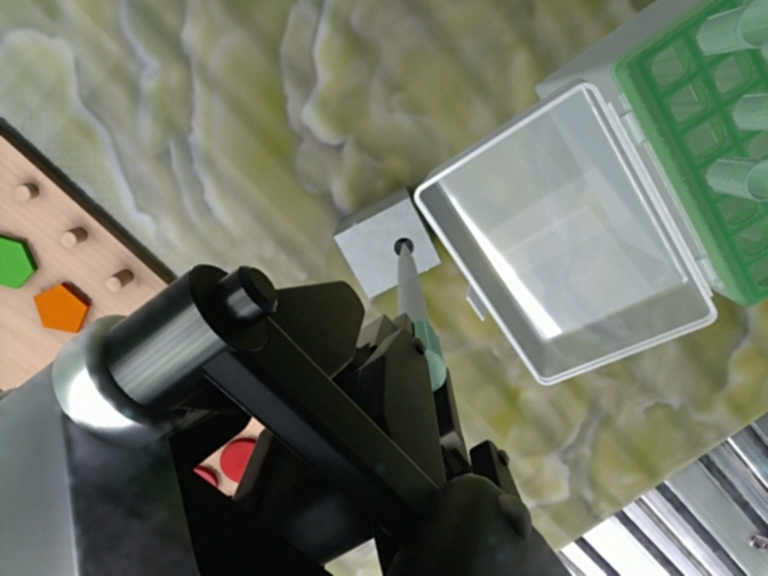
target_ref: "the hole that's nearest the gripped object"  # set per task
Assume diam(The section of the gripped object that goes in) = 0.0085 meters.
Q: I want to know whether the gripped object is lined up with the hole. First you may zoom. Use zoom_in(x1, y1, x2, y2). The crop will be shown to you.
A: zoom_in(350, 190, 450, 290)
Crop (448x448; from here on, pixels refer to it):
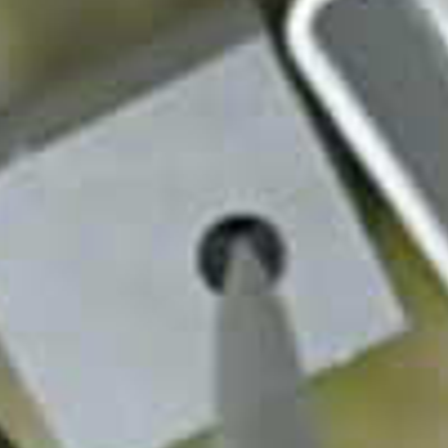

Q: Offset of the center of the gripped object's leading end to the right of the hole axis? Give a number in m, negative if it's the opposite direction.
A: -0.0001

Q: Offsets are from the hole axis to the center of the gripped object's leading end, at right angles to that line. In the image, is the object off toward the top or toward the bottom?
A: Top

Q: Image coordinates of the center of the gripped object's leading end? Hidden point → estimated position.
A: (243, 247)

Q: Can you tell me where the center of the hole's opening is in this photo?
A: (242, 257)

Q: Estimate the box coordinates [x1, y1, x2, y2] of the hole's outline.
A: [196, 213, 287, 301]

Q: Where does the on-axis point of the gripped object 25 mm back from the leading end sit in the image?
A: (249, 299)

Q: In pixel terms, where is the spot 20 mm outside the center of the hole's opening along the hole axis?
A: (248, 296)

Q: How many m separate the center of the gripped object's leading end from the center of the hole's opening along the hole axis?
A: Hard to tell from nearly end-on: probably 0.0000 to 0.0160 m. A look from the side would help.

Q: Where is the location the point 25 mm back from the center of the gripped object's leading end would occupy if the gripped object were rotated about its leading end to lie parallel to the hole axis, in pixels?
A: (251, 297)

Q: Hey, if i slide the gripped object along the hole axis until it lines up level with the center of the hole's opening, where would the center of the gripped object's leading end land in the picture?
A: (241, 236)

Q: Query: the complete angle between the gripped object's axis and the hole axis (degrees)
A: 1
